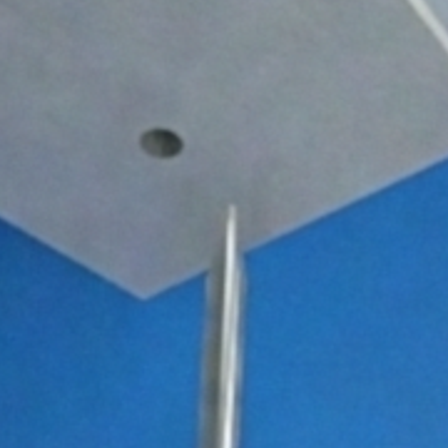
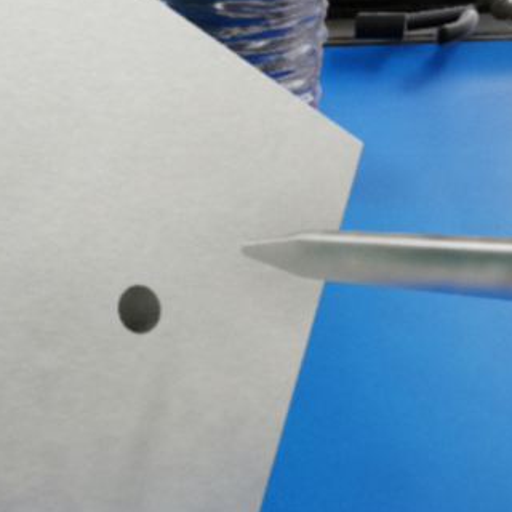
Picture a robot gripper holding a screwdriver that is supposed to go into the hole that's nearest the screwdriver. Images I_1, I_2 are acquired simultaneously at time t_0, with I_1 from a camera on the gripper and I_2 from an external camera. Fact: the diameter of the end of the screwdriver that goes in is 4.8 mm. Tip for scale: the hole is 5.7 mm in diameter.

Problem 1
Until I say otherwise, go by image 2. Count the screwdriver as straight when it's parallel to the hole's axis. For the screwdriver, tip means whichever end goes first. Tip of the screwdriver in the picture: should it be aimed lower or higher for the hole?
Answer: lower

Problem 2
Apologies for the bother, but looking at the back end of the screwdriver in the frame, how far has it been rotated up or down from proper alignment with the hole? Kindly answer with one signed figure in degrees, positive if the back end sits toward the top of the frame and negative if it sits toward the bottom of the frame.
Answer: -12°

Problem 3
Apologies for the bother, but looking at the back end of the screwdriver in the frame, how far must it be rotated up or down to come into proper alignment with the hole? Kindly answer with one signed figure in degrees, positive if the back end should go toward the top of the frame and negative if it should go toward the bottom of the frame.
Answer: +12°

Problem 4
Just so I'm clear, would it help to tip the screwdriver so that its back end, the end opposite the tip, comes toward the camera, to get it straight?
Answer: Yes

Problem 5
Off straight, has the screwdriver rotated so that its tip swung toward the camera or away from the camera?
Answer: Toward the camera

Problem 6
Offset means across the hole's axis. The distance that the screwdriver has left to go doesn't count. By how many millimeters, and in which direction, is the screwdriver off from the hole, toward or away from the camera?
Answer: 8.4 mm away from the camera

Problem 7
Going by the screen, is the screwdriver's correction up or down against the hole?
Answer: The correction is down on the screen.

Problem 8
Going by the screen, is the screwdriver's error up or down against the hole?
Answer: The error is up on the screen.

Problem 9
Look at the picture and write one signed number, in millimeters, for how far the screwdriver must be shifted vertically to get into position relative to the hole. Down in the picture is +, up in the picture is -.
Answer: +4.1 mm
